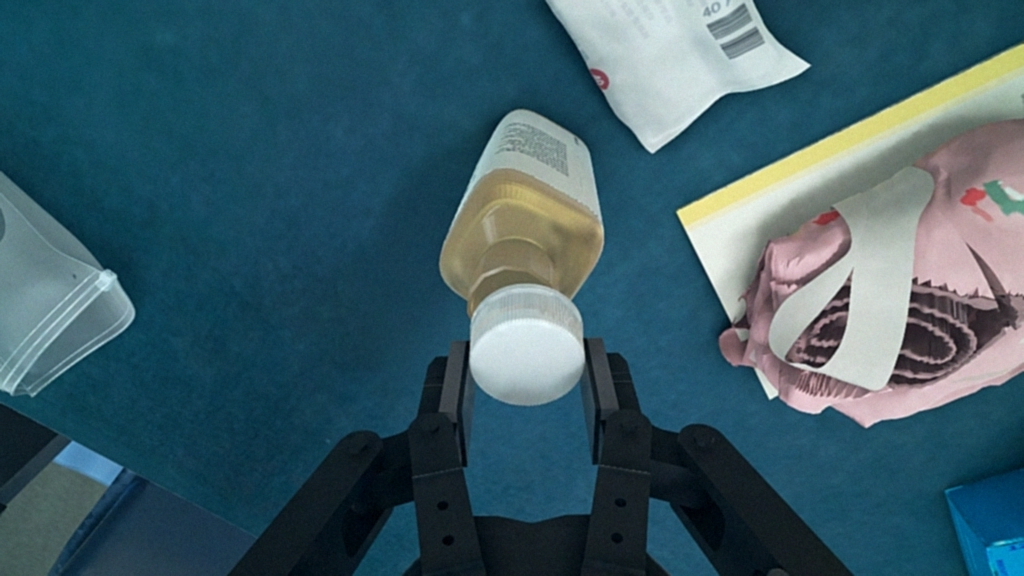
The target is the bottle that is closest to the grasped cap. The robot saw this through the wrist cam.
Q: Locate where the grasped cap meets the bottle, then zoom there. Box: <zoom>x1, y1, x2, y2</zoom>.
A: <zoom>440, 220, 650, 430</zoom>
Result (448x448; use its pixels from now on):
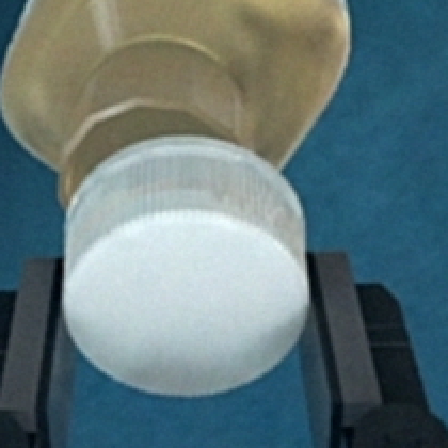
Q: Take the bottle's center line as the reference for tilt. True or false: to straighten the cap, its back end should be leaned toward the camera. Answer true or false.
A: true
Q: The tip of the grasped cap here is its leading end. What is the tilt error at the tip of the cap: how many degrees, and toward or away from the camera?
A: 5° toward the camera
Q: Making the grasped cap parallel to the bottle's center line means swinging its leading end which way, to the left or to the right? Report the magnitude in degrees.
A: Right, 4°
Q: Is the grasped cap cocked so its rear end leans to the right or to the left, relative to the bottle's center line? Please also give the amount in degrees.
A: Right, 4°
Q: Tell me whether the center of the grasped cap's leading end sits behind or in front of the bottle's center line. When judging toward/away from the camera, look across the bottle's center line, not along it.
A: Behind
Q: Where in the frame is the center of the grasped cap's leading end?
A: (184, 234)
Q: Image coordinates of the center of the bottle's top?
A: (154, 186)
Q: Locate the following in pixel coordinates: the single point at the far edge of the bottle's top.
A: (146, 268)
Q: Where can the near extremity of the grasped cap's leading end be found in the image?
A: (196, 134)
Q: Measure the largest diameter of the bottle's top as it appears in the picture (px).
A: 196 px
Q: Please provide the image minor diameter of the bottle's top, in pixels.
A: 168 px
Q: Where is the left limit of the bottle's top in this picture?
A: (56, 175)
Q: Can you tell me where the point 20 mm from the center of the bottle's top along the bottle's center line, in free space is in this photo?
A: (145, 254)
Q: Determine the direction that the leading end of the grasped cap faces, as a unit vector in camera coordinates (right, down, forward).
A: [0.01, -0.56, 0.83]
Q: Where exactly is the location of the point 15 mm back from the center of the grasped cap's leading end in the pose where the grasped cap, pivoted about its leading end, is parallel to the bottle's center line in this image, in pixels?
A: (179, 289)
